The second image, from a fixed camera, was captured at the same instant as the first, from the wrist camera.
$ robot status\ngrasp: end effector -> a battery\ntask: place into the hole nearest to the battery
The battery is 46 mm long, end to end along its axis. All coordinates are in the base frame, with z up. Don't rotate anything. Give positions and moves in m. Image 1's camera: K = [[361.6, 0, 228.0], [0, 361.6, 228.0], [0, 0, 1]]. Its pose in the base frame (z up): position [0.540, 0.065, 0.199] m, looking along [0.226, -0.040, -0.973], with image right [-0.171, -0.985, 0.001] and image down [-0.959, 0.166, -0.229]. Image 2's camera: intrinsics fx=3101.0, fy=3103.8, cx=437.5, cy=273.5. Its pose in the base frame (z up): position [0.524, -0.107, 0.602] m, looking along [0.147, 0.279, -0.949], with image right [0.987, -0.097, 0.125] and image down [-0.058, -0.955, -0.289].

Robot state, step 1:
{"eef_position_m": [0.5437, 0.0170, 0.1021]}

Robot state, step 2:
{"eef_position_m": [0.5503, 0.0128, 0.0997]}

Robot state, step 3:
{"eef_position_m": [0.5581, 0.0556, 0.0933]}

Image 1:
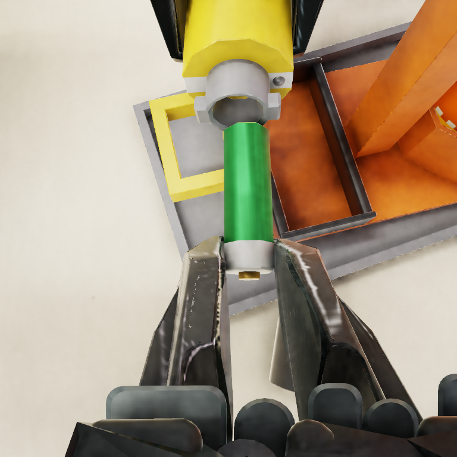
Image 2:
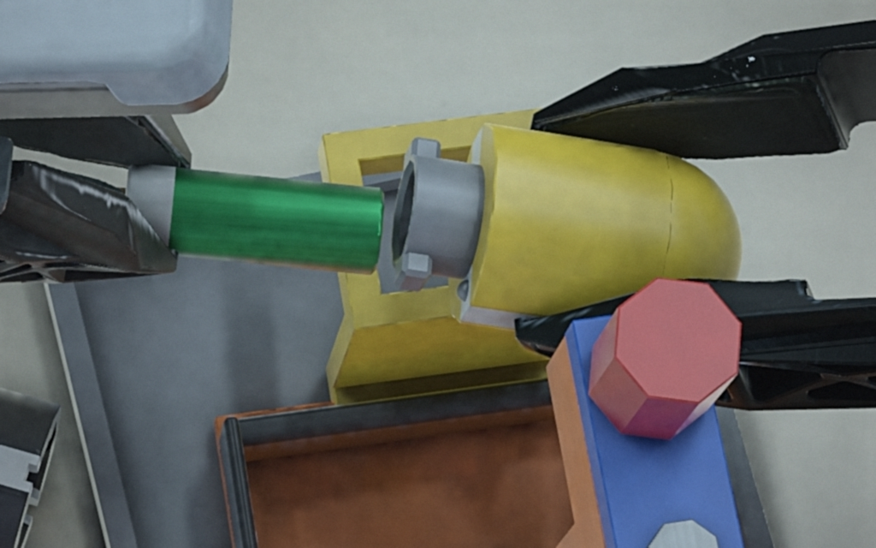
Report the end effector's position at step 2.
[0.5503, 0.0128, 0.0997]
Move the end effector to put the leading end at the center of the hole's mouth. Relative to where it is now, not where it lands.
[0.0038, 0.0021, 0.0043]
